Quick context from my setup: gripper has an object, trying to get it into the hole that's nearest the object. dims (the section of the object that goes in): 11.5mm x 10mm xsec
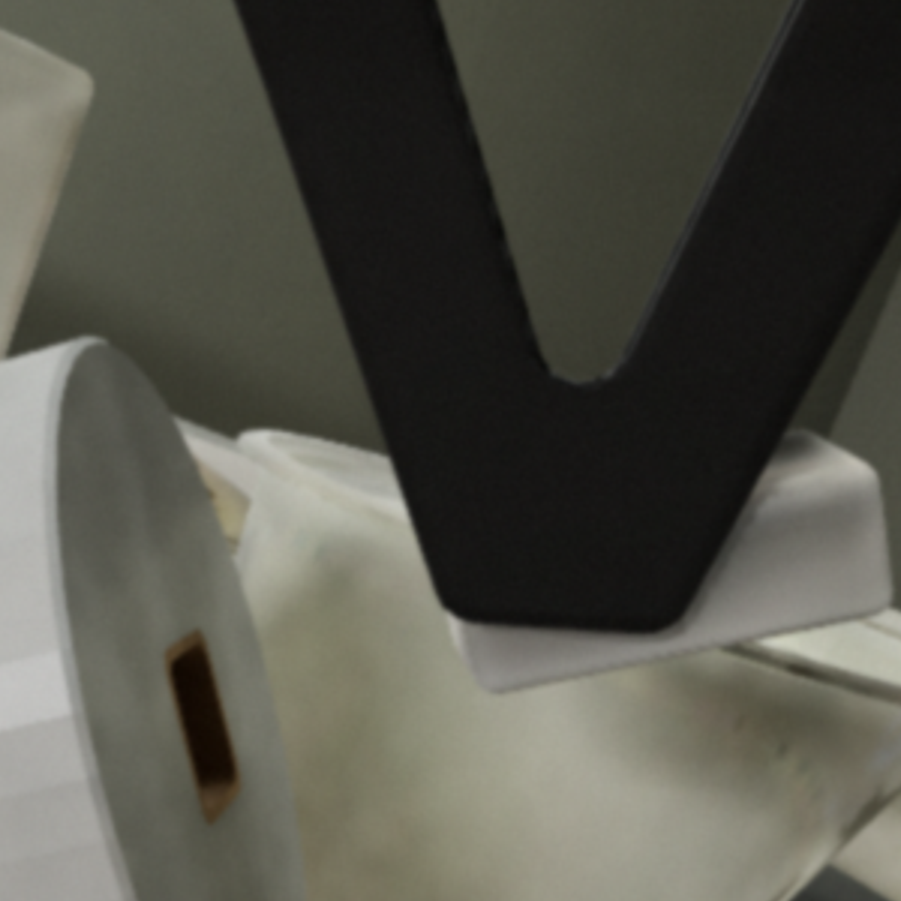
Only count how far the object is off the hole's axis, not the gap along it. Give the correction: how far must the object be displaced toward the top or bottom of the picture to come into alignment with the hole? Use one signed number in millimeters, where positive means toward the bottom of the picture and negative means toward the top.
+3.9 mm
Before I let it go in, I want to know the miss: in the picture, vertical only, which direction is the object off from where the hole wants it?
Up
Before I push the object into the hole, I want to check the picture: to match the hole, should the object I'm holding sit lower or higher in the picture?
lower
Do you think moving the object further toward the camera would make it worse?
Yes
